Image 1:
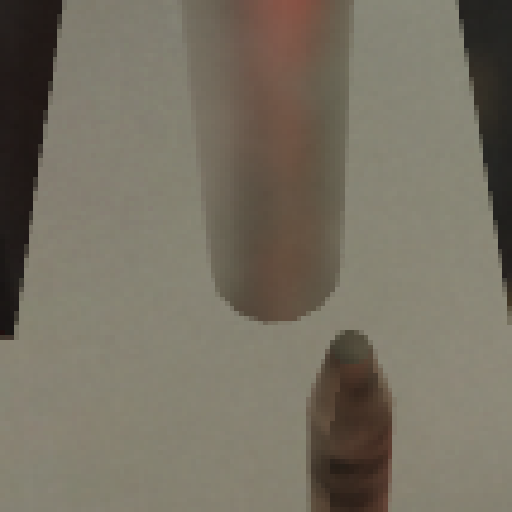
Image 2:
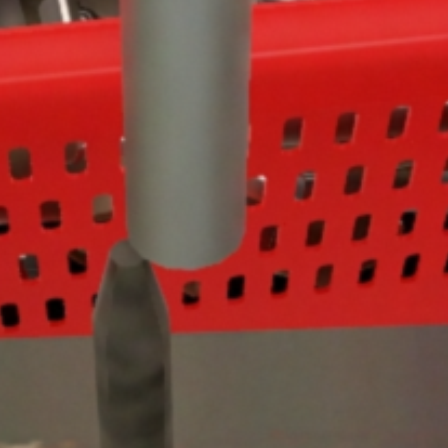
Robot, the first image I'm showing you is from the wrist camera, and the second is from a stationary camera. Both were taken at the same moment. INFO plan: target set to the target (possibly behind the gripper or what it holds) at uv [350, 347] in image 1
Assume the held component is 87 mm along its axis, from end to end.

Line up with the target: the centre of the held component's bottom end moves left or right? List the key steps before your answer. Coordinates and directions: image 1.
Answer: Leading end at [275, 265], target at [350, 347]
Gap along the axis ≈ 9.7 mm
Pushed straight on, it lands at [278, 317]
Its miss has a component of 70.8 px left
Scale that way ≈ 10.39 px/mm
Offset = 70.8 / 10.39 = 6.8 mm
Final answer: Right

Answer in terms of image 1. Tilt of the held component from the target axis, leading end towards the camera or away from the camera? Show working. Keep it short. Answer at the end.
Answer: Leading end at [275, 265]
30 mm back along its center line: [270, 101]
If it were straight, that would be at [263, 60]
The difference has a component of 39.1 px towards the camera
At about 9.72 px/mm, that's 39.1 / 9.72 = 4.0 mm
Its top leans asin(4.0 / 30) = 8° that way, so its leading end points away from the camera
Final answer: Away

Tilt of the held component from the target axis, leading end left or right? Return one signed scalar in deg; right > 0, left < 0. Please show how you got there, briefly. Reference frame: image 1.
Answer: Leading end at [275, 265]
30 mm back along its center line: [270, 101]
If it were straight, that would be at [263, 60]
The difference has a component of 6.6 px right
At about 12.9 px/mm, that's 6.6 / 12.9 = 0.5 mm
Its top leans asin(0.5 / 30) = 1° that way, so its leading end points left
Final answer: -1

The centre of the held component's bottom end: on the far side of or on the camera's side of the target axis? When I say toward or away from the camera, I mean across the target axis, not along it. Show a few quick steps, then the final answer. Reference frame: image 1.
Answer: Image 1: leading end at [275, 265], target at [350, 347]
Image 2: leading end at [185, 228], target at [128, 252]
Let g be the gap along the axis, d the offset away from image 1's camera, and s the offset to the right in image 1
s ≈ -6.8 mm
In image 1 it looks 7.8 mm out along the axis: 0.5 g + 0.87 d + 0.04 s = 7.8
In image 2 it looks 2.1 mm out along the axis: 0.63 g - 0.76 d + 0.16 s = 2.1
Solving: g = 9.6 mm, d = 3.8 mm
Final answer: Far side
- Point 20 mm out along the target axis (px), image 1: [351, 235]
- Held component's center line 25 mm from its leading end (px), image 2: [185, 30]
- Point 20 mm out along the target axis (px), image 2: [123, 126]
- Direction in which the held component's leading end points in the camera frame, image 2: [-0.03, 0.79, 0.62]
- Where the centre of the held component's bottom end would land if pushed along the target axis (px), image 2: [186, 286]
